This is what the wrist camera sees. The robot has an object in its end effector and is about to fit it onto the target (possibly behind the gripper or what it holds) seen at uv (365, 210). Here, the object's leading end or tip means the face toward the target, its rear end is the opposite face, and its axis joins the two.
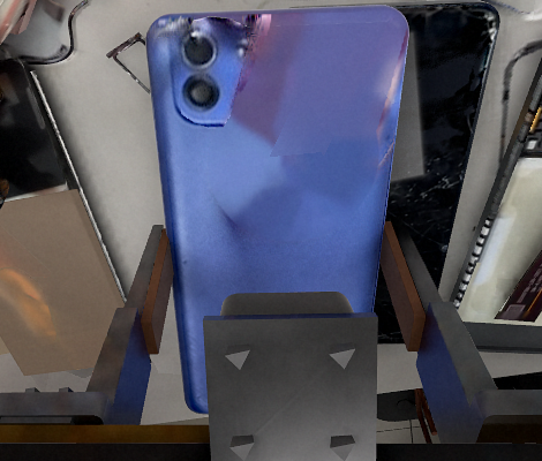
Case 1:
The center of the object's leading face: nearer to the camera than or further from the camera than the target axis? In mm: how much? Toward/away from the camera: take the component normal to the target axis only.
14.4 mm nearer

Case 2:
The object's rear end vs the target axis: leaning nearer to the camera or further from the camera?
Nearer

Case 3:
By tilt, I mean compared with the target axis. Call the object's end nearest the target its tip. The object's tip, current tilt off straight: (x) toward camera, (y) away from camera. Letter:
y

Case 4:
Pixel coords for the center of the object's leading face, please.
[272, 246]

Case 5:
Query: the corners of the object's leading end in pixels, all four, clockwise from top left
[145, 13], [407, 2], [357, 402], [186, 401]

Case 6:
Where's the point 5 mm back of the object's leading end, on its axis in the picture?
[273, 253]

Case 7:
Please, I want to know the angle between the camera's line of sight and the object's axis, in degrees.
31.7

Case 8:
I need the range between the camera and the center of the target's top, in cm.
22.6 cm

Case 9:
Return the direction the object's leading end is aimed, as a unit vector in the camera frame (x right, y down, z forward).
[0.04, -0.50, 0.87]

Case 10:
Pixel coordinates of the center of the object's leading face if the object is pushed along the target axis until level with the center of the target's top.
[269, 202]

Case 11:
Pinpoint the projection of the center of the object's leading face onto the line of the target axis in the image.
[382, 255]

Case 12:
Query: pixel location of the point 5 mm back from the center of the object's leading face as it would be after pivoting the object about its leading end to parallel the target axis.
[273, 254]
